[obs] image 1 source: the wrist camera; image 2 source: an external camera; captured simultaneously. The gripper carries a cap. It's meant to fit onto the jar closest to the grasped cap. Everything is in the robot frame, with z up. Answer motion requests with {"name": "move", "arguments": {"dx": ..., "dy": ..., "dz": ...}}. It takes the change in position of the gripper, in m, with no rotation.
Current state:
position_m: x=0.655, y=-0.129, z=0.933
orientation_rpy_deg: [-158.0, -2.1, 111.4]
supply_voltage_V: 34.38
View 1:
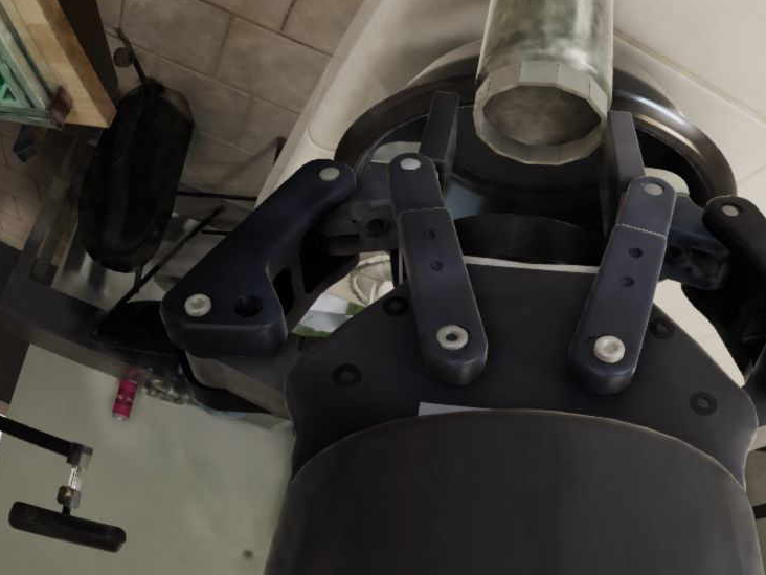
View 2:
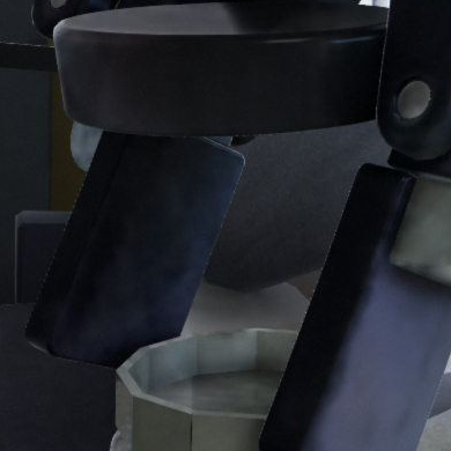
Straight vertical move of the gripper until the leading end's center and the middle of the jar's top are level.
{"name": "move", "arguments": {"dx": 0.000, "dy": 0.000, "dz": -0.037}}
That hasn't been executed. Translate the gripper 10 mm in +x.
{"name": "move", "arguments": {"dx": 0.010, "dy": 0.000, "dz": 0.000}}
